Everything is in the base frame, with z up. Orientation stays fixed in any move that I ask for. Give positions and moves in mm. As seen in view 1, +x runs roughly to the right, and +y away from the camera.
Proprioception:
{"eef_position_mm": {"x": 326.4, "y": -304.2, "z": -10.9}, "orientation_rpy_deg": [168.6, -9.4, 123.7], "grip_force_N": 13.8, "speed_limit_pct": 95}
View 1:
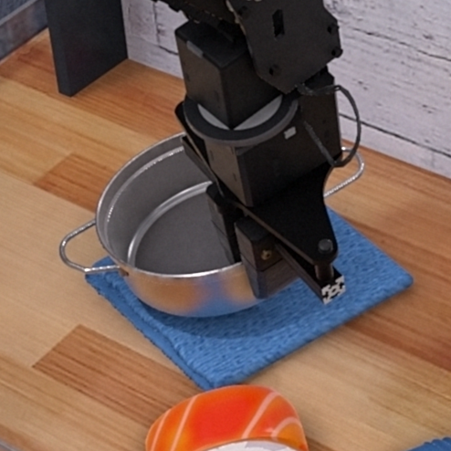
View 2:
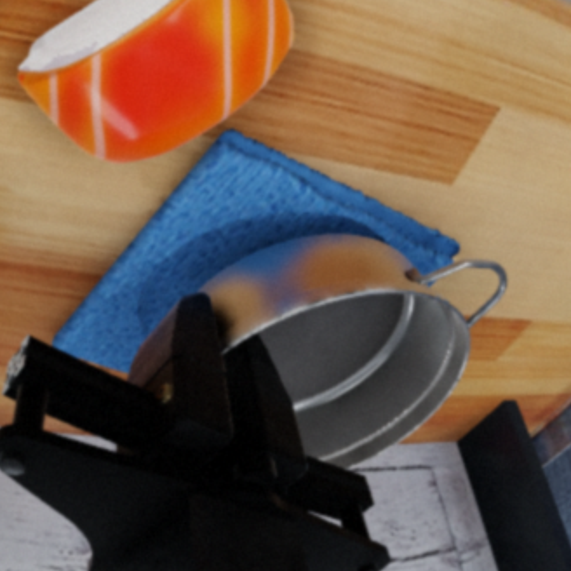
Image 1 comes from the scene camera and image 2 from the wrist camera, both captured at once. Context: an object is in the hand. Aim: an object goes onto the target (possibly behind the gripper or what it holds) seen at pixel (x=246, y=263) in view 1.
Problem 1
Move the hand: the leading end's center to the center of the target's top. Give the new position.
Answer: {"x": 337.1, "y": -304.1, "z": -21.5}
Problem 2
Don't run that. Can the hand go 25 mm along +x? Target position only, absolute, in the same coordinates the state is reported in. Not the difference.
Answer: {"x": 351.4, "y": -304.2, "z": -10.9}
